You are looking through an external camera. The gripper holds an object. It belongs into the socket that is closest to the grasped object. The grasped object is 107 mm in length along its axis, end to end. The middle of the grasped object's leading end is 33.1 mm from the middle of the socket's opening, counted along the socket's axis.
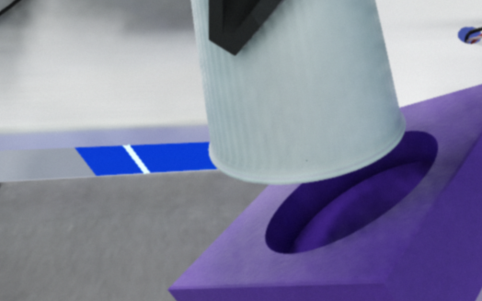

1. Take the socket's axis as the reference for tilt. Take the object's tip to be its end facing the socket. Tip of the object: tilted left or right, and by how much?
Left by 21°
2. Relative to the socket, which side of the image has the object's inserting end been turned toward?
Left
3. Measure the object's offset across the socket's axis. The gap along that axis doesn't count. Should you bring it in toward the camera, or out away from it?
Out away from it
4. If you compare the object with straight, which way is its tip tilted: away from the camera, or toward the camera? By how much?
Away from the camera, 13 degrees
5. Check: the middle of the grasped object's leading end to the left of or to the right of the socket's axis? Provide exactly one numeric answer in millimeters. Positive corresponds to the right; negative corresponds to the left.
-2.7
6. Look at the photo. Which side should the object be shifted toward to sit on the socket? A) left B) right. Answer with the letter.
B
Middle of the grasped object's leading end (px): [307, 134]
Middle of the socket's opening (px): [349, 187]
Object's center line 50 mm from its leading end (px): [287, 20]
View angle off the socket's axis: 69 degrees
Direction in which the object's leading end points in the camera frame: [0.13, 0.87, 0.48]
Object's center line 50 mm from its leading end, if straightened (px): [242, 33]
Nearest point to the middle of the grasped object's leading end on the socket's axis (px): [310, 127]
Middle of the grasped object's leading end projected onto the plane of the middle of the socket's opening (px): [347, 195]
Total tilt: 24 degrees
